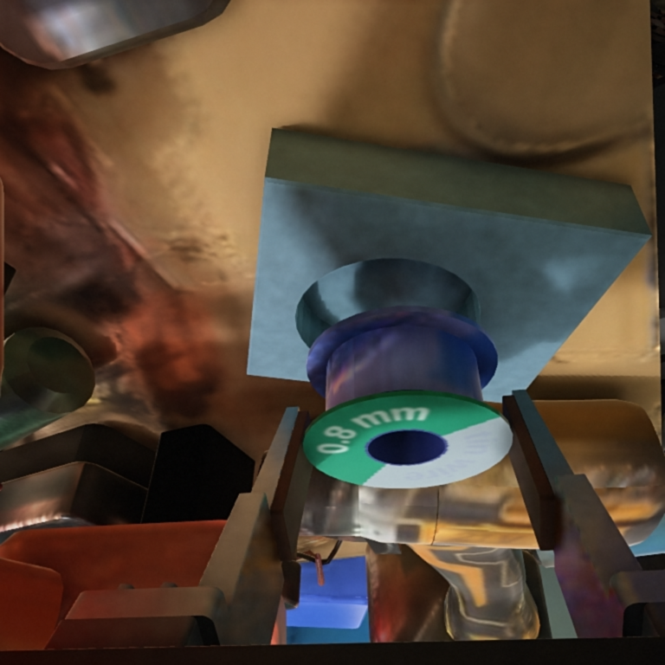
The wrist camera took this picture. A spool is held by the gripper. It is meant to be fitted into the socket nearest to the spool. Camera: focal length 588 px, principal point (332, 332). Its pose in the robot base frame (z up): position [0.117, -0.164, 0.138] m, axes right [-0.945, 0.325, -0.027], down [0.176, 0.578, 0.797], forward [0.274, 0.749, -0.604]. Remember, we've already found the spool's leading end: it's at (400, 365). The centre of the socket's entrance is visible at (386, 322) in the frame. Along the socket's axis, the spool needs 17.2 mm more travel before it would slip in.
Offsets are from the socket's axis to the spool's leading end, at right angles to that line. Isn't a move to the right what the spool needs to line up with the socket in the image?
No

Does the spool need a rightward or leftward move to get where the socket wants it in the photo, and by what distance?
Leftward, 4 mm

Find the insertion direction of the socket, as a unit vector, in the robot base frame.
[0.00, 0.00, -1.00]

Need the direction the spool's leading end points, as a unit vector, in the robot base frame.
[0.01, -0.01, -1.00]

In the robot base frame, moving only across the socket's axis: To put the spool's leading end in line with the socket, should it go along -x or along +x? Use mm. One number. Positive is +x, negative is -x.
+4

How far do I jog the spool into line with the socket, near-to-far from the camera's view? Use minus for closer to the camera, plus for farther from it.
+1 mm

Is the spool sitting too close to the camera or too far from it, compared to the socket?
Too close

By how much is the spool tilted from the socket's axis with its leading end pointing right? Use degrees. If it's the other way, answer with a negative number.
-0.9

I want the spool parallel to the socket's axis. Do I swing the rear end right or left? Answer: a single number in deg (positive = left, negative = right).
+0.9
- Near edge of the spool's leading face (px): (398, 305)
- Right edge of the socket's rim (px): (480, 318)
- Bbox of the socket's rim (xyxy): [295, 258, 480, 373]
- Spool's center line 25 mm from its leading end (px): (405, 441)
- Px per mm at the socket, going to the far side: 1.9
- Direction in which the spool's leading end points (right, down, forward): [0.01, -0.80, 0.60]
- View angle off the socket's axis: 51.9 degrees
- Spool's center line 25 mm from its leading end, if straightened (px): (404, 441)
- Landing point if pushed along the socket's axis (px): (398, 320)
